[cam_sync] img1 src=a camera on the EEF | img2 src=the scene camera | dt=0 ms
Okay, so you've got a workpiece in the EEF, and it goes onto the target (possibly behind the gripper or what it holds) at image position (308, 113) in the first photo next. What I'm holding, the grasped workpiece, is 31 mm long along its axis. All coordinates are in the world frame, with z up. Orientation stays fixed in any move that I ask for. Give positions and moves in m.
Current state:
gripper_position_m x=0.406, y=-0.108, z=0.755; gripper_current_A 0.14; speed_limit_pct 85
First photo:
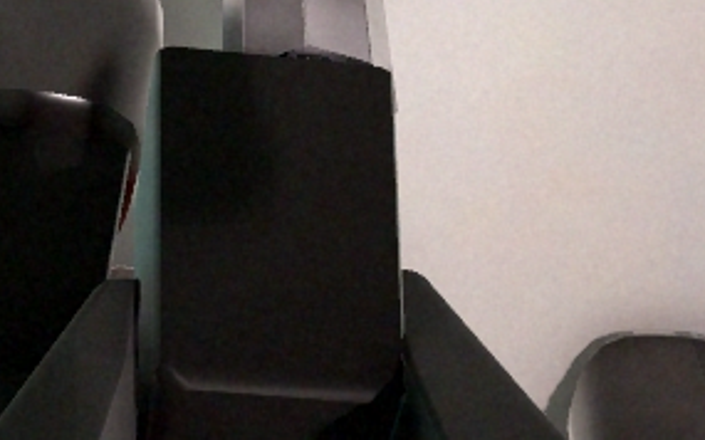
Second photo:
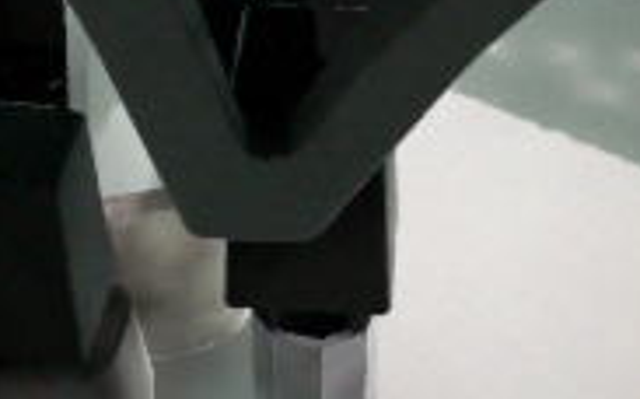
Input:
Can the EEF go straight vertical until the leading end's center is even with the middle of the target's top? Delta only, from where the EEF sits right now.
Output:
x=0.000, y=0.000, z=-0.004
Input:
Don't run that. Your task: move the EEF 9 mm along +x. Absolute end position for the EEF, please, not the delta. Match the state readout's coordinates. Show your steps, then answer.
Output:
Now at x=0.406, y=-0.108, z=0.755
Move by x=0.009, y=0.000, z=0.000
x: 0.406 + 0.009 = 0.415
y: -0.108 + 0.000 = -0.108
z: 0.755 + 0.000 = 0.755
So: x=0.415, y=-0.108, z=0.755
